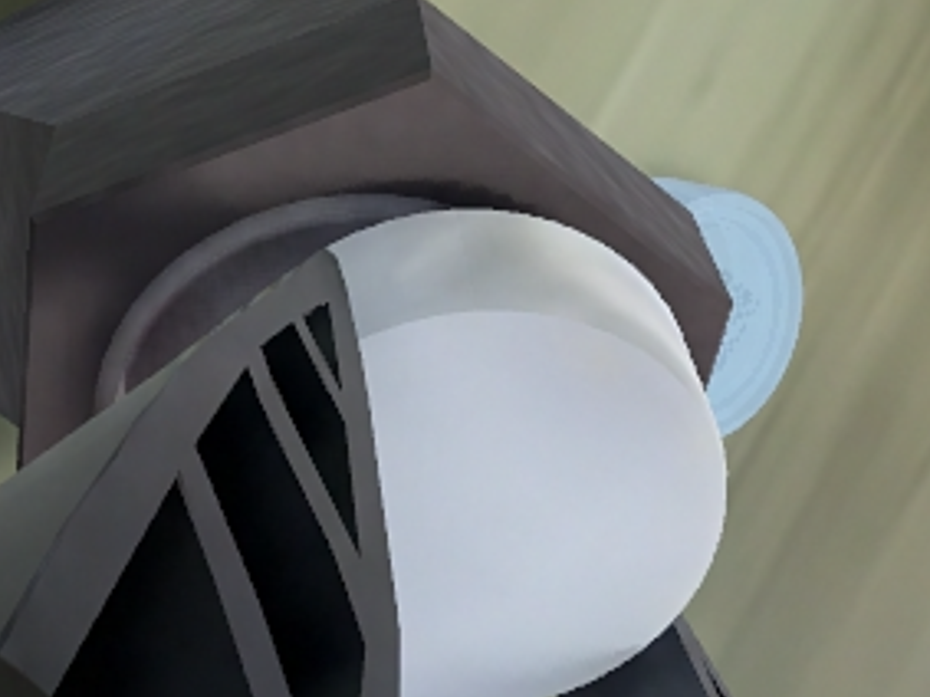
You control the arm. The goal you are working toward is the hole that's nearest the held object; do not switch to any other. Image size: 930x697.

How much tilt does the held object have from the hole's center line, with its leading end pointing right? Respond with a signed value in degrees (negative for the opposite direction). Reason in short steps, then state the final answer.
Leading end at [456, 420]
10 mm back along its center line: [472, 510]
If it were straight, that would be at [469, 509]
The difference has a component of 2.5 px right
At about 15.92 px/mm, that's 2.5 / 15.92 = 0.2 mm
Its rear end leans asin(0.2 / 10) = 1° that way, so its leading end points left
=> -1
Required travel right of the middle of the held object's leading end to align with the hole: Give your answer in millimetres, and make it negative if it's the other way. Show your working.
Leading end at [456, 420], hole at [363, 435]
Gap along the axis ≈ 4.5 mm
Pushed straight in, it lands at [450, 384]
Its miss has a component of 91.8 px right
Scale that way ≈ 14.15 px/mm
Offset = 91.8 / 14.15 = 6.5 mm
=> -6.5
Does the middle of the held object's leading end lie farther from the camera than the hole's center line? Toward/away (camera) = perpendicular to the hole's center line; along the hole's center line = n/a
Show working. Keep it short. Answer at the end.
Leading end at [456, 420], hole at [363, 435]
Gap along the axis ≈ 4.5 mm
Pushed straight in, it lands at [450, 384]
Its miss has a component of 40.6 px closer to the camera
Scale that way ≈ 11.78 px/mm
Offset = 40.6 / 11.78 = 3.4 mm
=> No
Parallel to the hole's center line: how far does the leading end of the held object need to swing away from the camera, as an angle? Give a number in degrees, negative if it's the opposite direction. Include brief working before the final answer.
If it were straight, the held object would be seen about 34° from end-on
It's seen about 35° from end-on
Its rear end leans 35 - 34 = 1° farther from the camera, so its leading end points closer to the camera
=> 1
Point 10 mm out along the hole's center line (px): [369, 520]
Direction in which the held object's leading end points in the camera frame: [-0.10, -0.56, 0.82]
